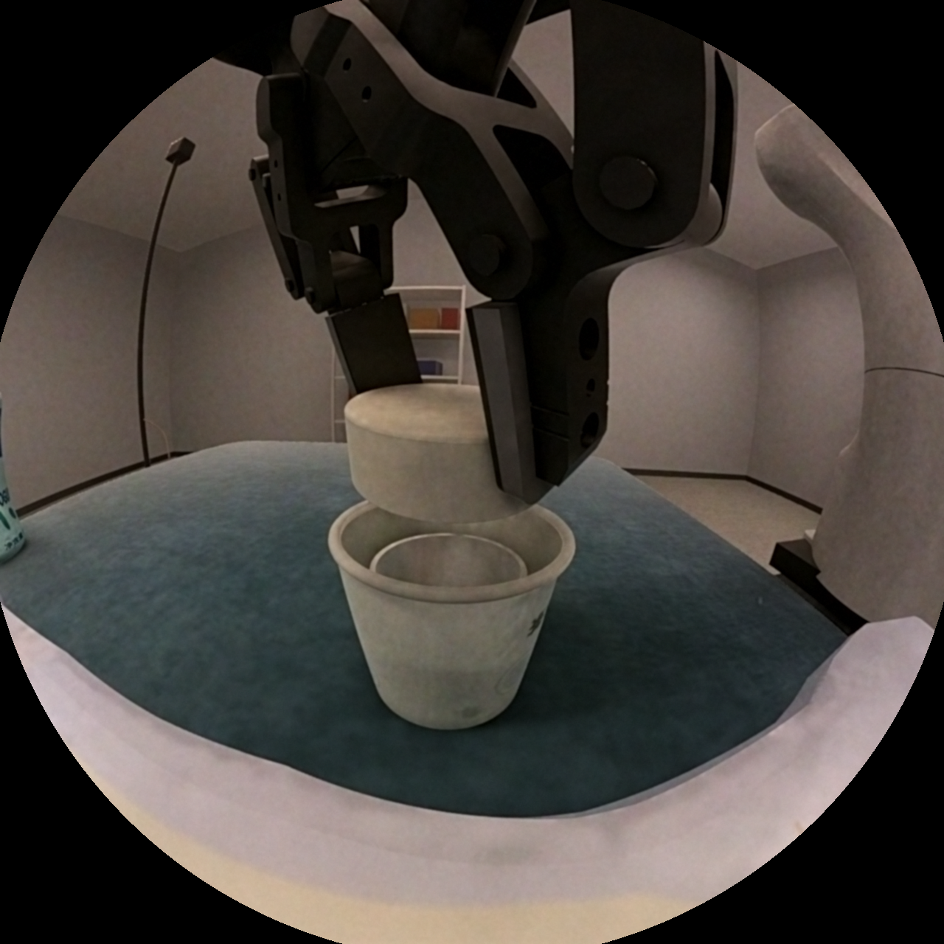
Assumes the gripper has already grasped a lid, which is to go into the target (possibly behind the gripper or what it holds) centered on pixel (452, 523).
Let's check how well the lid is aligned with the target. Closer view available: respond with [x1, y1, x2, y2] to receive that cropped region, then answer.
[280, 300, 750, 770]
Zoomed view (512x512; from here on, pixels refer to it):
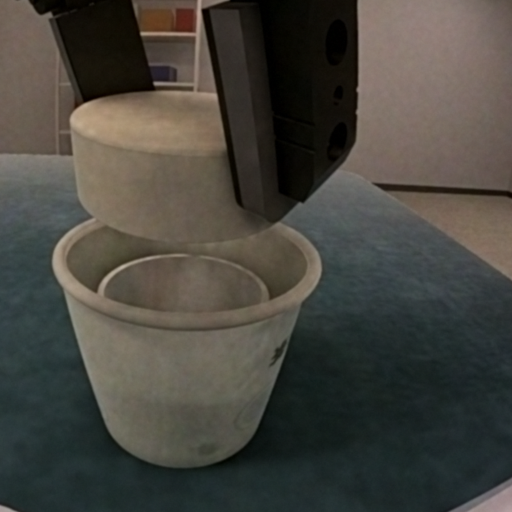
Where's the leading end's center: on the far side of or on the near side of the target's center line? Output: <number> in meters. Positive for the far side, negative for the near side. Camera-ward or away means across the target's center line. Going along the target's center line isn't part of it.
-0.004
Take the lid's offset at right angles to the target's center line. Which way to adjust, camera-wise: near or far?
Far.
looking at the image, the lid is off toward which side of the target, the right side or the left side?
the left side
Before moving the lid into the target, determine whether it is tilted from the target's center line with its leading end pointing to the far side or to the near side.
Far side
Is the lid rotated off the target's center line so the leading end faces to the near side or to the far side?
Far side
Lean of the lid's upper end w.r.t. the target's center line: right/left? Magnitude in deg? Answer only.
1.1 degrees right
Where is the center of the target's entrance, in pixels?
(187, 243)
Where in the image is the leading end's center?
(185, 185)
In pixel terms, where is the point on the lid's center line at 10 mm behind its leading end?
(187, 147)
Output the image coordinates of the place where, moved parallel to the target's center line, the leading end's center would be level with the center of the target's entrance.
(183, 249)
